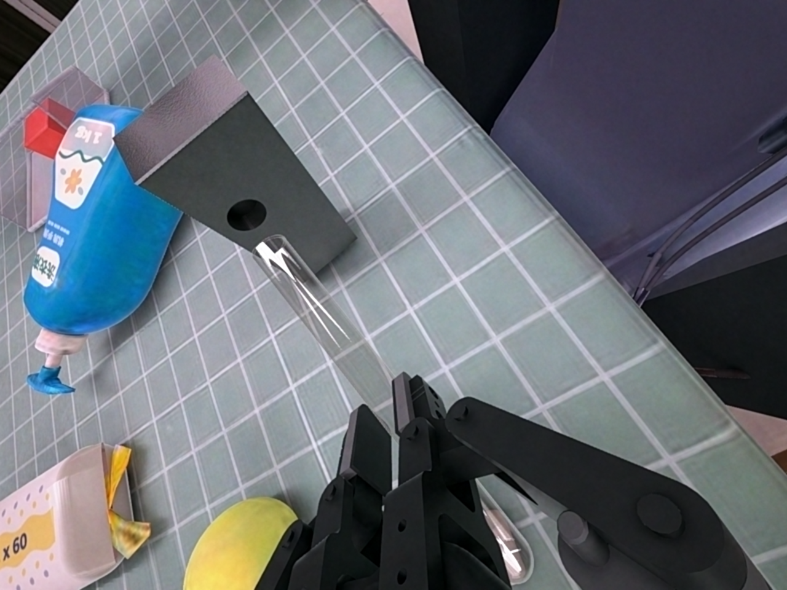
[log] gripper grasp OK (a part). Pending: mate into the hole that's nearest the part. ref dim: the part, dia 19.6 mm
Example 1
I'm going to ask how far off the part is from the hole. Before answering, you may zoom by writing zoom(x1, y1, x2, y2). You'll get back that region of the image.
zoom(190, 190, 380, 380)
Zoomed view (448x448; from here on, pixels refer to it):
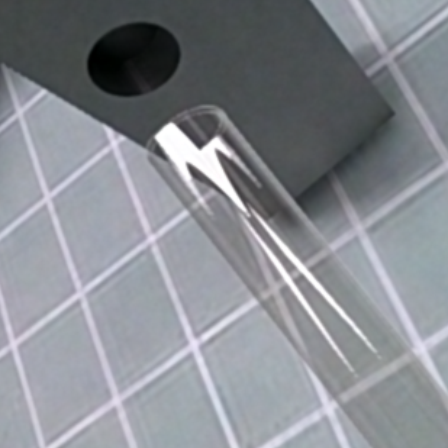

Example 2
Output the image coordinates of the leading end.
(185, 135)

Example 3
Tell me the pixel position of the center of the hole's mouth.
(135, 61)

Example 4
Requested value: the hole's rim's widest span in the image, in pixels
95 px

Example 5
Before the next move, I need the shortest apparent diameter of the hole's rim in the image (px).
73 px

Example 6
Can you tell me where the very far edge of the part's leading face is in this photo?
(196, 152)

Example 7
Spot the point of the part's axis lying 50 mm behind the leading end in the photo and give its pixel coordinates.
(323, 310)

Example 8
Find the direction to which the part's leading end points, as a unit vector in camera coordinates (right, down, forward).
[-0.63, -0.77, 0.10]

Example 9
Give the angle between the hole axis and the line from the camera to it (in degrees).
43°

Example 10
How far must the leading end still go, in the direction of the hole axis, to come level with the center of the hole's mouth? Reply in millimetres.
22 mm

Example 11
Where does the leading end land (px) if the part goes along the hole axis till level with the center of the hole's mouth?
(142, 71)

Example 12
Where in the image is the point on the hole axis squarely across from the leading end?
(179, 125)

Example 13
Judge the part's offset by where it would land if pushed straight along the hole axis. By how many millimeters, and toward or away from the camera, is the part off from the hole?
3 mm away from the camera.

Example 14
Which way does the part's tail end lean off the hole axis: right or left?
Right

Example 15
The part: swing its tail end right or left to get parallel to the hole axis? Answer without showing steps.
Left

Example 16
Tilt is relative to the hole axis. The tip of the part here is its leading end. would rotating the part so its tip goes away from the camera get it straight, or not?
yes

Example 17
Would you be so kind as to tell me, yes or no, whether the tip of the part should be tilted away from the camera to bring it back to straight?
Yes
